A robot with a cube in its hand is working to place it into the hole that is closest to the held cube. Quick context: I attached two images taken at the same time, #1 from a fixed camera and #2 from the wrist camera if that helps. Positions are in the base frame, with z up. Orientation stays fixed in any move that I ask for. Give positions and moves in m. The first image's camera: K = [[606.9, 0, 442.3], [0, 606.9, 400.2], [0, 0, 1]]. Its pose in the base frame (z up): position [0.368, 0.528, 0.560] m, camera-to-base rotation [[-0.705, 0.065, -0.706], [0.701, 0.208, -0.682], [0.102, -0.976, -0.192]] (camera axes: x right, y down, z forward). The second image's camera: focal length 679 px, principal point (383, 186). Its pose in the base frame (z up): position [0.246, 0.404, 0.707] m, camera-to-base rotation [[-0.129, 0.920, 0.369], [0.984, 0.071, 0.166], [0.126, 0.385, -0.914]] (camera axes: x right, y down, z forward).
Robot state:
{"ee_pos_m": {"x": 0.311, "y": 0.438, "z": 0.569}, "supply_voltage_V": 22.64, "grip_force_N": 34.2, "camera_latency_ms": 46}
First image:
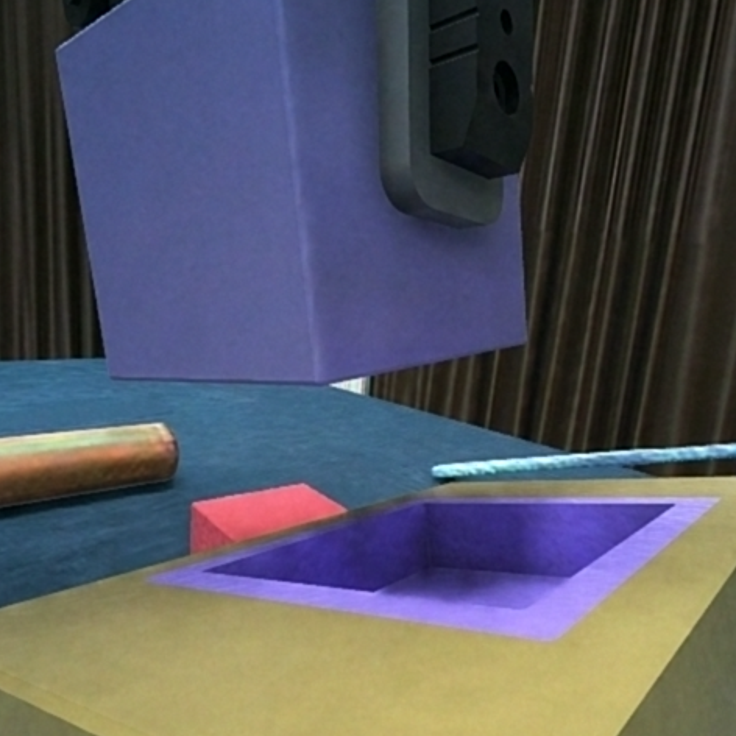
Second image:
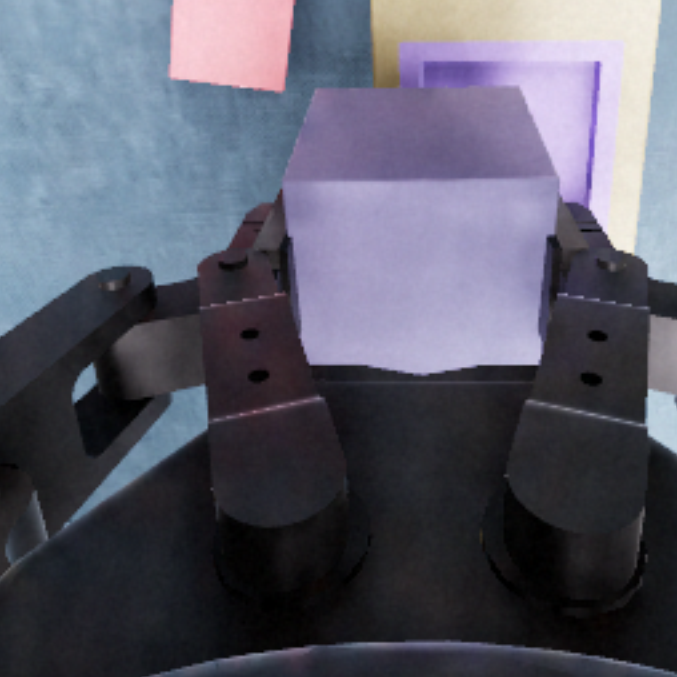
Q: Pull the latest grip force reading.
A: 34.2 N

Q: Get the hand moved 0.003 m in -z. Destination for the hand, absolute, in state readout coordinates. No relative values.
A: {"x": 0.311, "y": 0.438, "z": 0.566}
